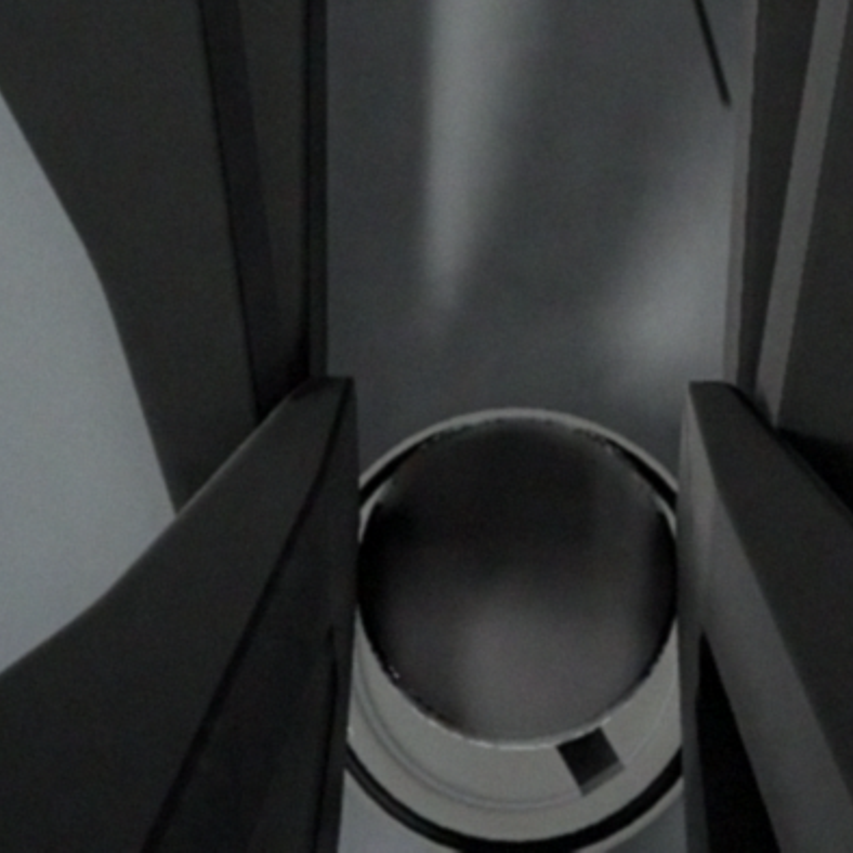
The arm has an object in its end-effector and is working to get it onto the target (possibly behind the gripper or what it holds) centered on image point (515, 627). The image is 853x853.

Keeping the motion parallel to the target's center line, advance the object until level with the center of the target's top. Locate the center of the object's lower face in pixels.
[517, 582]

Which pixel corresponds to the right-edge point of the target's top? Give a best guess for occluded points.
[713, 627]

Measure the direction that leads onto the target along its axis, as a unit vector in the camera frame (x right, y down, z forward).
[0.01, 0.33, 0.94]

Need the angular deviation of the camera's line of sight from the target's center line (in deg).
1.3°

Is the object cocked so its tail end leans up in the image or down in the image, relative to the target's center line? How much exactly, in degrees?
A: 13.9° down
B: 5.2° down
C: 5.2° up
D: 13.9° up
C

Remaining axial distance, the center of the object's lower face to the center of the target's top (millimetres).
Hard to tell from nearly end-on: roughly 0 to 8 mm. A side view would help.

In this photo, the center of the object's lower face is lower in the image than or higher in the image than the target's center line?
Higher

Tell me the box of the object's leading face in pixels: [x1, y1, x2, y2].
[358, 421, 675, 749]

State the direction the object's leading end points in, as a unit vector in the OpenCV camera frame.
[-0.01, 0.41, 0.91]

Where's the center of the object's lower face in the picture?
[517, 580]

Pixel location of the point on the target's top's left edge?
[317, 627]
